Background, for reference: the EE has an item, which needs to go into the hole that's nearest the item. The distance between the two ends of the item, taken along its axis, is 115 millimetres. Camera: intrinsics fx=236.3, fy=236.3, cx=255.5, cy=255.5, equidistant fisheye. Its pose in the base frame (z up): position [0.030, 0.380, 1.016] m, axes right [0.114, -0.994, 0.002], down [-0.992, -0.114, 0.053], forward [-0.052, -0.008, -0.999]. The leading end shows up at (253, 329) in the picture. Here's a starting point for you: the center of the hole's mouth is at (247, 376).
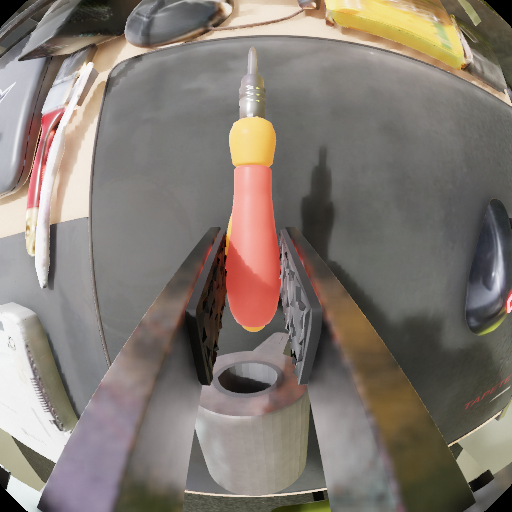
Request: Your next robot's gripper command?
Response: Tilt the item's rear end 3° left and 10° away from the camera, pivoting on its leading end. Shift the item 4 mm left and 7 mm toward the camera. Then push it straight in.
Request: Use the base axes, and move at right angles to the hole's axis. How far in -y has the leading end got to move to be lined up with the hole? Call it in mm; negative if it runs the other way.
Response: -4
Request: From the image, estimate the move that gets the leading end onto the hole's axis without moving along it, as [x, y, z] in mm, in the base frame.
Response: [-0.7, 3.8, 7.0]
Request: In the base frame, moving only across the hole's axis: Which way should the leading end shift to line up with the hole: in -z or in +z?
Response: +z
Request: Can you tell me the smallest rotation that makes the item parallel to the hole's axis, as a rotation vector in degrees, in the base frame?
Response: [-2, 10, 4]
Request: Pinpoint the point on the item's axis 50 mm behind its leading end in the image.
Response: (252, 202)
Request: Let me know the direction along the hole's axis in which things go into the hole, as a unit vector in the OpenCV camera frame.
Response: [0.07, 1.00, 0.05]
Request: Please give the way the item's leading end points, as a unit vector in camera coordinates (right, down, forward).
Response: [0.00, 0.97, 0.23]
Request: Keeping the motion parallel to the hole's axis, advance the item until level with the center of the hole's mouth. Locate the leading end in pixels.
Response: (256, 368)
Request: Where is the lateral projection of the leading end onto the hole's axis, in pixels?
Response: (243, 336)
